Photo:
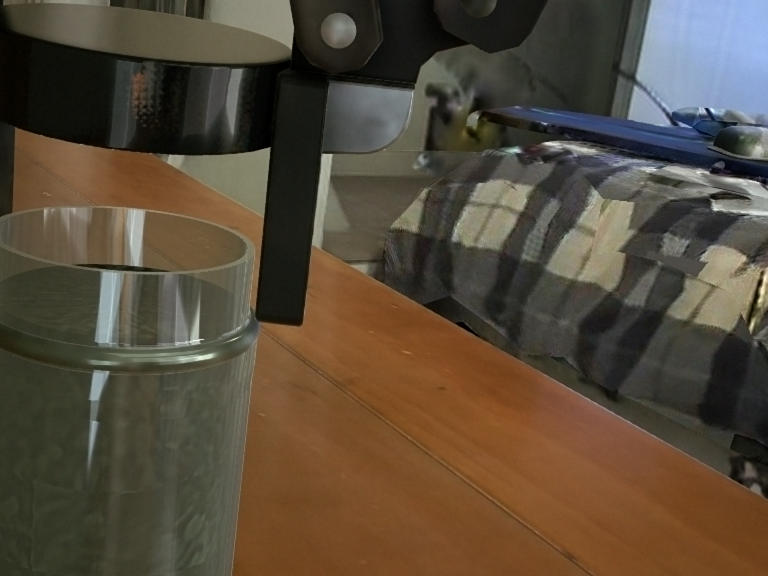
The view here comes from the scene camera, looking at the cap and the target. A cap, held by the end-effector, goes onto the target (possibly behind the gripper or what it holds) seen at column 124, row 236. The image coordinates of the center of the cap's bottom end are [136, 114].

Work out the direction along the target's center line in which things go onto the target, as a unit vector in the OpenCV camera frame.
[-0.12, 0.95, 0.27]
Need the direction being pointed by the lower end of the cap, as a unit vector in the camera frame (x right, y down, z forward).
[-0.15, 0.93, 0.34]
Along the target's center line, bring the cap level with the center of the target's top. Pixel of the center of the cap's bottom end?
[128, 238]
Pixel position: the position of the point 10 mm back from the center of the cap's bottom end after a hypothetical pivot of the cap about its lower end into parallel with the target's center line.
[140, 46]
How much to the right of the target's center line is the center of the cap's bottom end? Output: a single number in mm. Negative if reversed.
1
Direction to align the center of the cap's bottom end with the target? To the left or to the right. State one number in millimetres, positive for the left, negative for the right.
1
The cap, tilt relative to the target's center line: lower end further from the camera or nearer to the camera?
Further
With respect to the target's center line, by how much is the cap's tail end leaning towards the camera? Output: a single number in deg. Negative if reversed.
4.3
